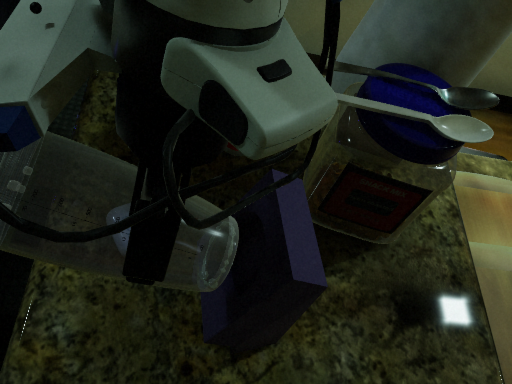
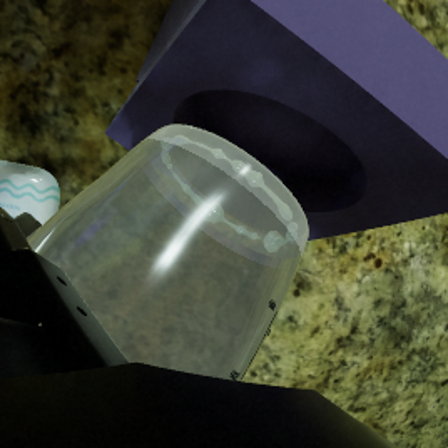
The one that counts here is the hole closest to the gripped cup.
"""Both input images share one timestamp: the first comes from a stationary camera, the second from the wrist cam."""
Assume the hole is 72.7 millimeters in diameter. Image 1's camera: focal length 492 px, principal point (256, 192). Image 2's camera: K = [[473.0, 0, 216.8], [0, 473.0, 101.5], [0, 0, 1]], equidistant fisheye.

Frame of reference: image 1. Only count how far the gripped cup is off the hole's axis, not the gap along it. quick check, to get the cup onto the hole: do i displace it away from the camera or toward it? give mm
toward the camera, 11.7 mm
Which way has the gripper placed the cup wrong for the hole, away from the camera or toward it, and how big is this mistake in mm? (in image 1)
Away from the camera, 11.7 mm.
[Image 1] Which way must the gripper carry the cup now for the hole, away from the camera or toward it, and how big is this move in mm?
Toward the camera, 11.7 mm.
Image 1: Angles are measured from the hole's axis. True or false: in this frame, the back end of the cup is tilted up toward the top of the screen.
True
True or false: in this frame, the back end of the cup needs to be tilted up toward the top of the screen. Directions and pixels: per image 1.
False
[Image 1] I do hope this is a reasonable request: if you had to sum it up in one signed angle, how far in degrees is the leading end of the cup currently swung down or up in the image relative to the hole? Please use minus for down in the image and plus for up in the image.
-5°
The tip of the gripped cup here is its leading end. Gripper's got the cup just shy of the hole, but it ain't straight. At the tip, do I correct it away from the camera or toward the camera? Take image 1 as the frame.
Away
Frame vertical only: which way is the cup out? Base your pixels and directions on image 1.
Toward the bottom
